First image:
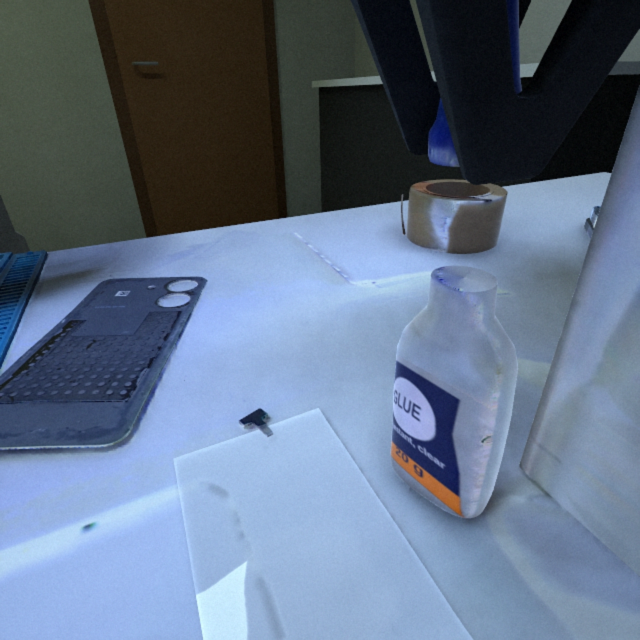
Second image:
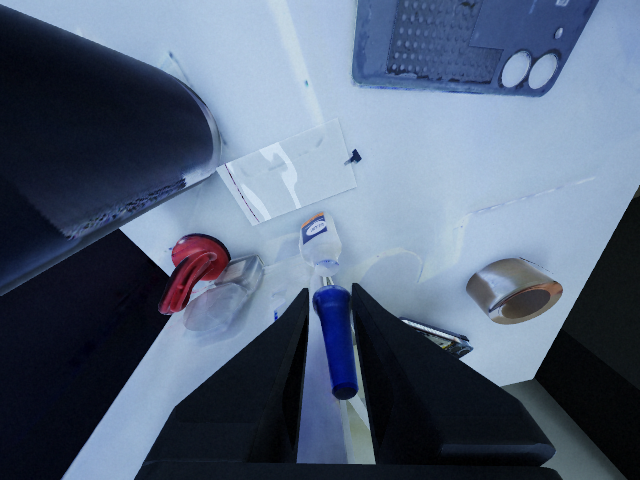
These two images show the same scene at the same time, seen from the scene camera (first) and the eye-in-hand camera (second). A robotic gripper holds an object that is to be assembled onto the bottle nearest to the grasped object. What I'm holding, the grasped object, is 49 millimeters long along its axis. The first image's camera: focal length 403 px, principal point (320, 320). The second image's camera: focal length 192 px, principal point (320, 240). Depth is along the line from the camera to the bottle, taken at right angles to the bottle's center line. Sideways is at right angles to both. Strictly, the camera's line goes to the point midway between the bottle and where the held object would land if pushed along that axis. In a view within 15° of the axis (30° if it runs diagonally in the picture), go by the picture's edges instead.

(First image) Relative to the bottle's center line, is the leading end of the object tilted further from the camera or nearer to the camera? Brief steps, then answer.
If it were straight, the object would be seen about 83° from end-on
It's seen about 79° from end-on
Its back end leans 83 - 79 = 4° nearer to the camera, so its leading end points further from the camera
Final answer: Further
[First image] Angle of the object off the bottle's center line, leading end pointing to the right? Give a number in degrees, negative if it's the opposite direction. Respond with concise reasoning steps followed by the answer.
Leading end at (476, 155)
10 mm back along its center line: (479, 105)
If it were straight, that would be at (484, 104)
The difference has a component of 4.8 px to the left
At about 5.01 px/mm, that's 4.8 / 5.01 = 1.0 mm
Its back end leans asin(1.0 / 10) = 6° that way, so its leading end points to the right
Final answer: 6
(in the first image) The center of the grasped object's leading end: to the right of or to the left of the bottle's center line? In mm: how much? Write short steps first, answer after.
Leading end at (476, 155), bottle at (463, 277)
Gap along the axis ≈ 30.3 mm
Pushed straight on, it lands at (457, 278)
Its miss has a component of 6.1 px to the left
Scale that way ≈ 4.0 px/mm
Offset = 6.1 / 4.0 = 1.5 mm
Final answer: Left, 1.5 mm
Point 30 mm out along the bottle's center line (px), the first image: (483, 155)
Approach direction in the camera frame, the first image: [0.03, 0.87, 0.49]
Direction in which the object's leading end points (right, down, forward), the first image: [0.14, 0.84, 0.52]
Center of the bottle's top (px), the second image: (327, 268)
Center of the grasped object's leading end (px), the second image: (331, 299)
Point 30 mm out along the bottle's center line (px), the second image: (332, 301)
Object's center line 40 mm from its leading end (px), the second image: (342, 369)
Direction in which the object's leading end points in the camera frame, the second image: [-0.05, -0.42, 0.91]
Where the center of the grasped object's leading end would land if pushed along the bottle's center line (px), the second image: (326, 266)
